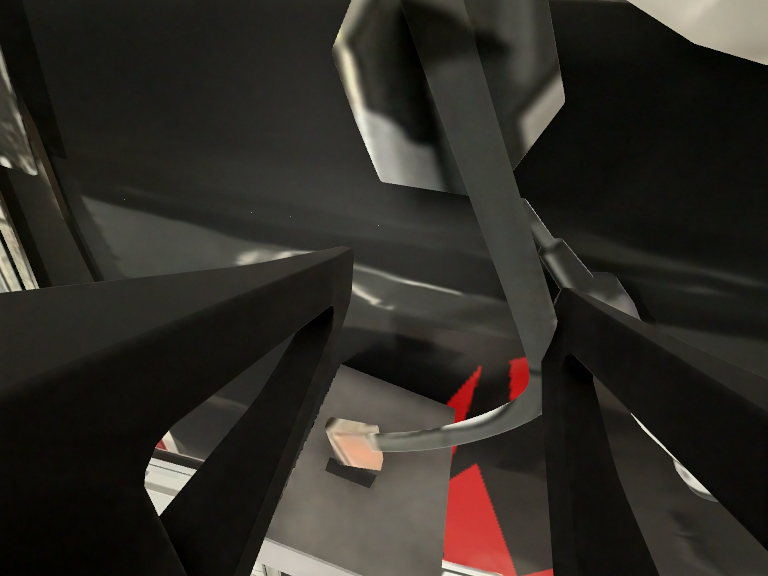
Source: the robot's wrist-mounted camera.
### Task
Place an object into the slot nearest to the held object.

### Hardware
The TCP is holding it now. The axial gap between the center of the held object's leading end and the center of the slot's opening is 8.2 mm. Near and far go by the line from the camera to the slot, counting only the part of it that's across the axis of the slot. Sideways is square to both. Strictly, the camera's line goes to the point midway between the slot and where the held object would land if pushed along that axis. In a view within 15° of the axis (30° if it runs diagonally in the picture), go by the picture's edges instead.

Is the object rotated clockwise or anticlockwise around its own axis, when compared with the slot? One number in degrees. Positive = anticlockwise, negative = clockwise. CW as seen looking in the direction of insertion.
1
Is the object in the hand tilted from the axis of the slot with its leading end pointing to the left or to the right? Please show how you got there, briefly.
Leading end at (357, 462)
50 mm back along its center line: (360, 354)
If it were straight, that would be at (406, 365)
The difference has a component of 45.4 px to the left
At about 3.91 px/mm, that's 45.4 / 3.91 = 11.6 mm
Its rear end leans asin(11.6 / 50) = 13° that way, so its leading end points to the right
So: right
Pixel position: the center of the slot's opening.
(351, 473)
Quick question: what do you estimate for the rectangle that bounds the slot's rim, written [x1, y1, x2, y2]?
[324, 456, 377, 490]
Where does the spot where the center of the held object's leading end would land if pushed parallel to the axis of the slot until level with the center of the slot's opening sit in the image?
(351, 474)
